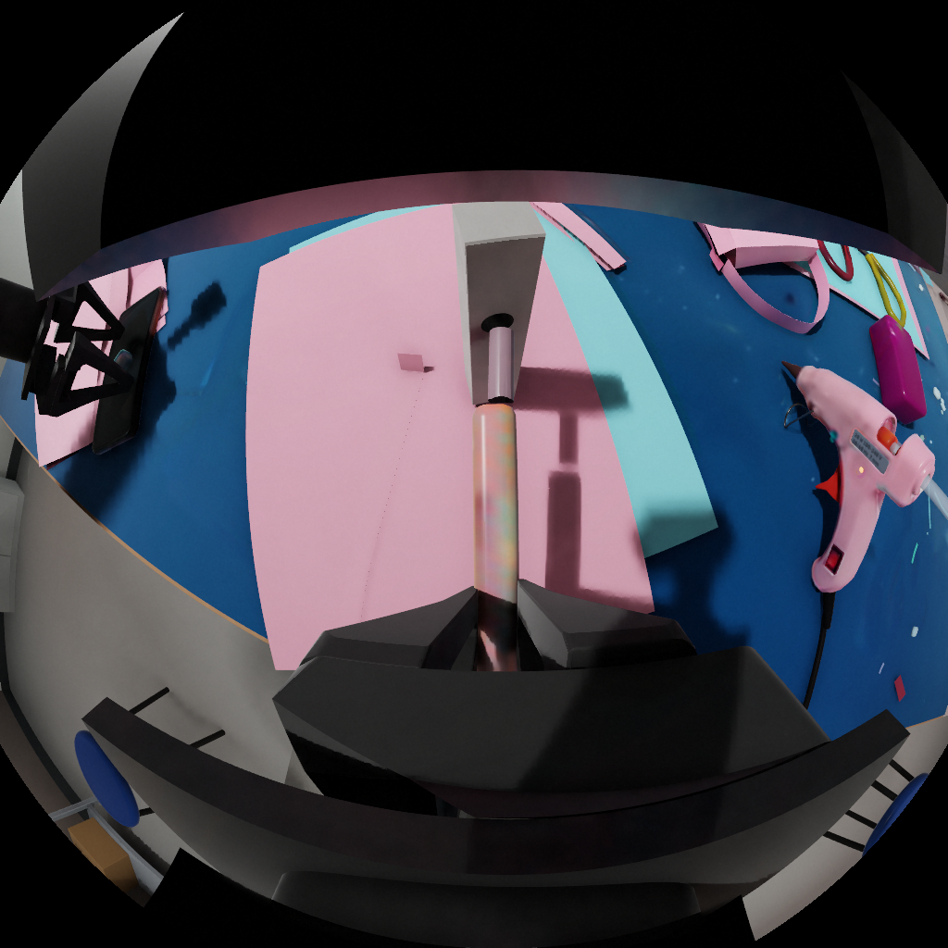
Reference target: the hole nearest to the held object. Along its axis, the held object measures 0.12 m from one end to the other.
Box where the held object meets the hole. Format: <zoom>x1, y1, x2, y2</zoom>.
<zoom>460, 260, 610, 410</zoom>
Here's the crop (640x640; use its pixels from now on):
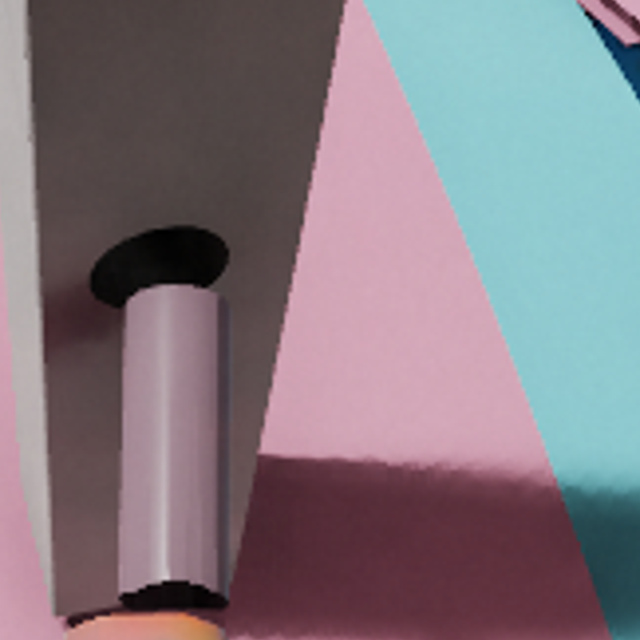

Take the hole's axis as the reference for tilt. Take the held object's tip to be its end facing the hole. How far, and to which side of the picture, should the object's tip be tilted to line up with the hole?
13° to the left

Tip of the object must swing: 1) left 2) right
1

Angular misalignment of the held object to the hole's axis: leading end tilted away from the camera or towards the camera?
towards

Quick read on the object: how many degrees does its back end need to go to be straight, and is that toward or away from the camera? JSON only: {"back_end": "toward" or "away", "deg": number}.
{"back_end": "toward", "deg": 5}

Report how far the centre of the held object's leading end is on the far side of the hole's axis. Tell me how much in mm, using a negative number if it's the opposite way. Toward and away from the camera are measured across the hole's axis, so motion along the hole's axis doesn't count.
0.3
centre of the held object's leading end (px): [177, 307]
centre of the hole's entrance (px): [159, 269]
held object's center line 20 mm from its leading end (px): [183, 529]
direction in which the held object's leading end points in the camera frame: [0.00, -1.00, 0.10]
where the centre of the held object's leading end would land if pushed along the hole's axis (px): [165, 269]
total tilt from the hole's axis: 14 degrees
